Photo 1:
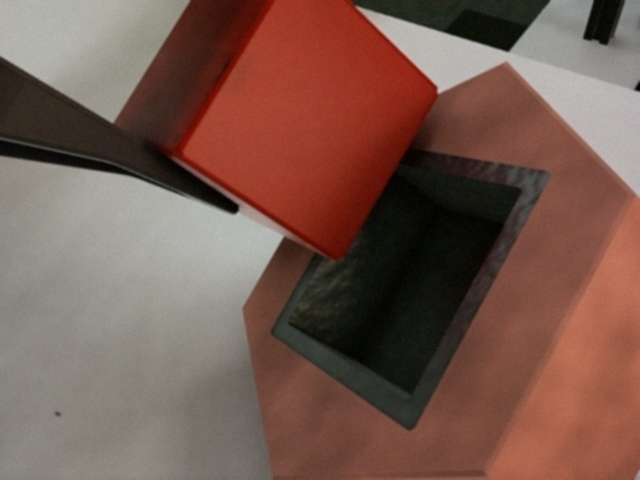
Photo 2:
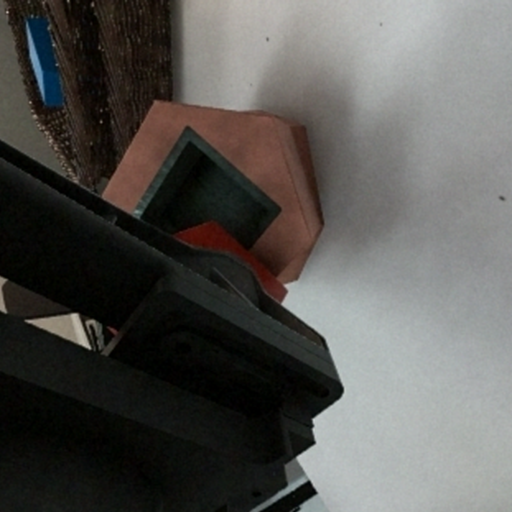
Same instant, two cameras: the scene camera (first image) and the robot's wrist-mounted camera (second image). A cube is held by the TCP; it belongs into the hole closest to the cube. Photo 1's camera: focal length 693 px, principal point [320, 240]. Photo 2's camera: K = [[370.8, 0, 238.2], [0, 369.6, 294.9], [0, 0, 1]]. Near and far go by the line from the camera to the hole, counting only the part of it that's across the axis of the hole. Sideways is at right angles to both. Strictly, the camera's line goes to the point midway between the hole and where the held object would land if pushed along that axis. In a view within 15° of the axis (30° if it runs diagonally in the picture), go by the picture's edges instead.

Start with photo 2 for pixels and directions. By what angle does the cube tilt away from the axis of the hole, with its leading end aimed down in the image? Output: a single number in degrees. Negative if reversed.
0.0
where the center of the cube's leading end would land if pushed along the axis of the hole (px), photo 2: [225, 285]
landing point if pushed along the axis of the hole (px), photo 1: [354, 174]
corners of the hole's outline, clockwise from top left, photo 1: [379, 159], [523, 188], [408, 401], [286, 323]
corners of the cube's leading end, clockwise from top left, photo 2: [213, 219], [290, 290], [227, 351], [159, 288]
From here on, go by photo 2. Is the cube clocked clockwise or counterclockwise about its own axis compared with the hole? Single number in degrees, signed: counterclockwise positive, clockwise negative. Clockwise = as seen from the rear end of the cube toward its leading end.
-1.4
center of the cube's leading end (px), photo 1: [337, 161]
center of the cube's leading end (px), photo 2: [221, 289]
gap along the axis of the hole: 6.6 mm
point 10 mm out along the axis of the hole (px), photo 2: [191, 218]
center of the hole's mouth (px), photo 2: [199, 215]
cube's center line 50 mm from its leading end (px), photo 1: [193, 50]
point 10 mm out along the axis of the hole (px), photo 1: [363, 244]
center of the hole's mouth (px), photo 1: [391, 263]
